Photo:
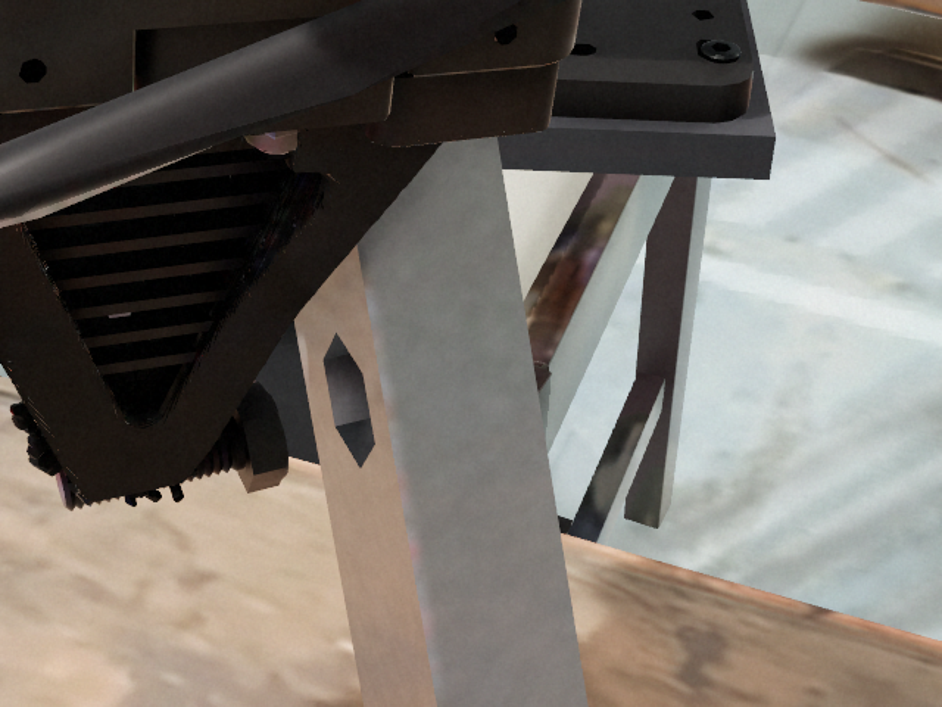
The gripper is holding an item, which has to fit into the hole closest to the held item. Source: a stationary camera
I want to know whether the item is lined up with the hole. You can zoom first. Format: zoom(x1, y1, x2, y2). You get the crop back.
zoom(20, 200, 500, 680)
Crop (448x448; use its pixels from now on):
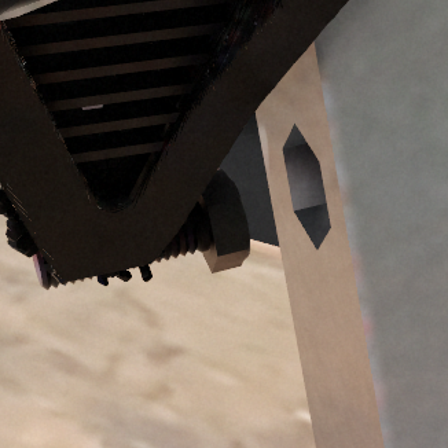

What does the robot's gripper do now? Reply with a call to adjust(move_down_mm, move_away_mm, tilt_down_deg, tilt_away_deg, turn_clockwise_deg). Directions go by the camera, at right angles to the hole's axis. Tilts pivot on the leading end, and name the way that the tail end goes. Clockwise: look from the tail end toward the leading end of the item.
adjust(-1.9, 0.9, 0, -2, 0)
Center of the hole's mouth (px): (306, 187)
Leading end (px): (236, 216)
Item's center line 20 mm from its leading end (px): (105, 248)
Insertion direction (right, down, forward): [0.91, -0.21, 0.34]
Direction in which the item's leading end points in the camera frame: [0.92, -0.22, 0.31]
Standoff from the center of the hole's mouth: 12 mm
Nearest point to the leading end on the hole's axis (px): (232, 204)
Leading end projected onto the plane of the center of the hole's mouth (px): (310, 199)
